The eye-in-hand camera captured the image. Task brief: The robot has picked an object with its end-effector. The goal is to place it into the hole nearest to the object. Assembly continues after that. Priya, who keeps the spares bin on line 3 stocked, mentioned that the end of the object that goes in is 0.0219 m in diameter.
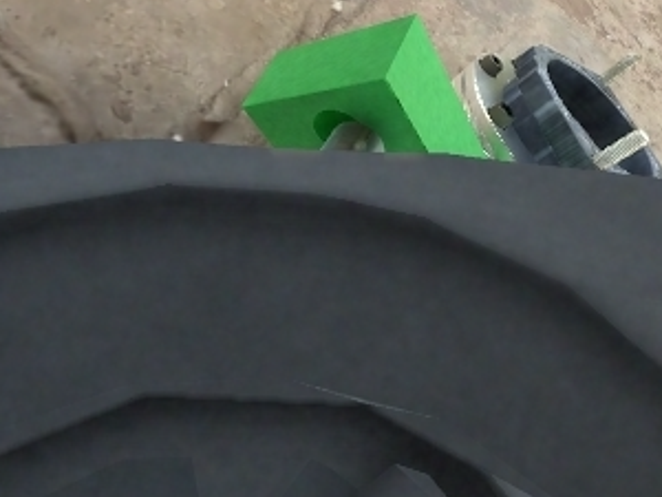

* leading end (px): (358, 144)
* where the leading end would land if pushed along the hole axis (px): (361, 138)
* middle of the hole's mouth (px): (340, 131)
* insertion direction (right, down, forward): [0.41, -0.75, 0.51]
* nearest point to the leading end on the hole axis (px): (337, 137)
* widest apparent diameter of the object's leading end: 56 px
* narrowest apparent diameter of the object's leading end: 40 px

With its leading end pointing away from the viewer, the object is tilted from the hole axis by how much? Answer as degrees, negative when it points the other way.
8
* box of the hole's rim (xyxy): [312, 109, 367, 152]

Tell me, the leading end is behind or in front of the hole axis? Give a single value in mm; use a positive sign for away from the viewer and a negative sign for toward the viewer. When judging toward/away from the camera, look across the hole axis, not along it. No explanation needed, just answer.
-2.2
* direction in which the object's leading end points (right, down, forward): [0.44, -0.65, 0.62]
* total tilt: 9°
